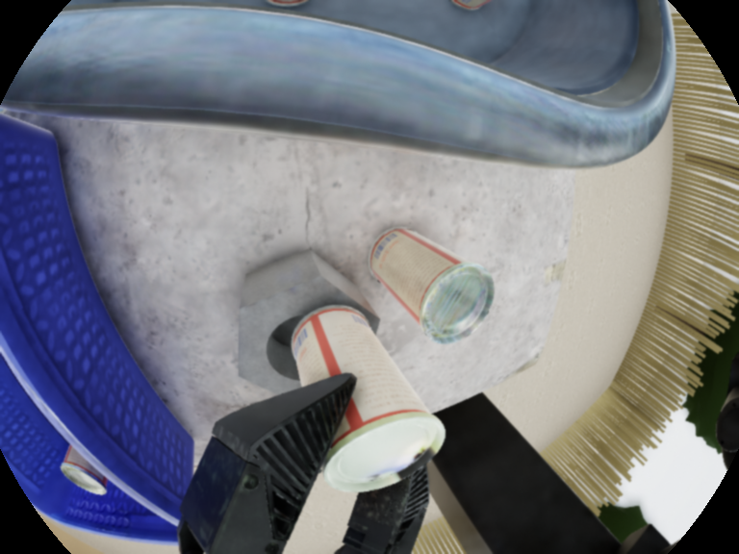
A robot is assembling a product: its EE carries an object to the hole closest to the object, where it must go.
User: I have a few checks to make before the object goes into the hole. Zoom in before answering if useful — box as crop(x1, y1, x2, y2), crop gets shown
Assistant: crop(220, 190, 540, 510)
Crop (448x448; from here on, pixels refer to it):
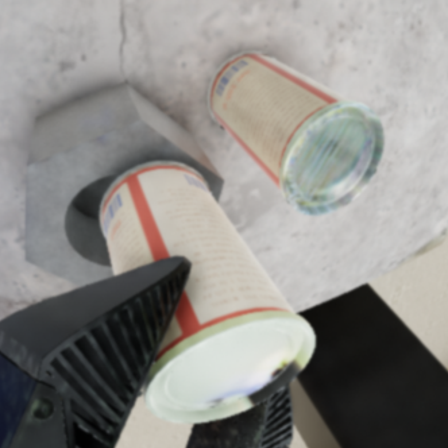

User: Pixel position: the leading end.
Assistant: (156, 211)

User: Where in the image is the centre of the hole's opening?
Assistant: (122, 224)

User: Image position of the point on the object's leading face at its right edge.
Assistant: (210, 194)

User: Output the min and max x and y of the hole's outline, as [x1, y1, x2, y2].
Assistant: [64, 173, 178, 266]

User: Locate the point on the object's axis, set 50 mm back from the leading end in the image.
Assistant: (191, 290)

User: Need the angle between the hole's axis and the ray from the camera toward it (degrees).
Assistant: 38°

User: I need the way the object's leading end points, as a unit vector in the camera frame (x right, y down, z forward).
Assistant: [-0.34, -0.35, 0.87]

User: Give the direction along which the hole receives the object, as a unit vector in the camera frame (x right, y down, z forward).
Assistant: [-0.33, -0.38, 0.87]

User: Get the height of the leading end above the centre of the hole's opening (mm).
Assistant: 4.3 mm

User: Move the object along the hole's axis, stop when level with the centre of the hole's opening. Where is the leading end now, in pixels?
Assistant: (154, 206)

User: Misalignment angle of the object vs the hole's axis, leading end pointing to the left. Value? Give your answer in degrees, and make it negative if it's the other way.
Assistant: +1

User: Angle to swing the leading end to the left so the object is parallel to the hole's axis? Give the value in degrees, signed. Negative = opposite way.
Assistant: -1

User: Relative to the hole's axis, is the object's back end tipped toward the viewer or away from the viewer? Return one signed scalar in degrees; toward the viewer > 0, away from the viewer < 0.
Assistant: +1

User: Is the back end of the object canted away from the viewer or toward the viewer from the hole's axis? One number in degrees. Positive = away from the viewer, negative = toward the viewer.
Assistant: -1

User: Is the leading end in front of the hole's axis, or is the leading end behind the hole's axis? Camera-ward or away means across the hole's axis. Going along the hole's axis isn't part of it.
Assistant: In front

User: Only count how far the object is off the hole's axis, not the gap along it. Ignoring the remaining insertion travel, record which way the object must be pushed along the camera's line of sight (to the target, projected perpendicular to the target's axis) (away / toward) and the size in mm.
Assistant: Away, 4.4 mm
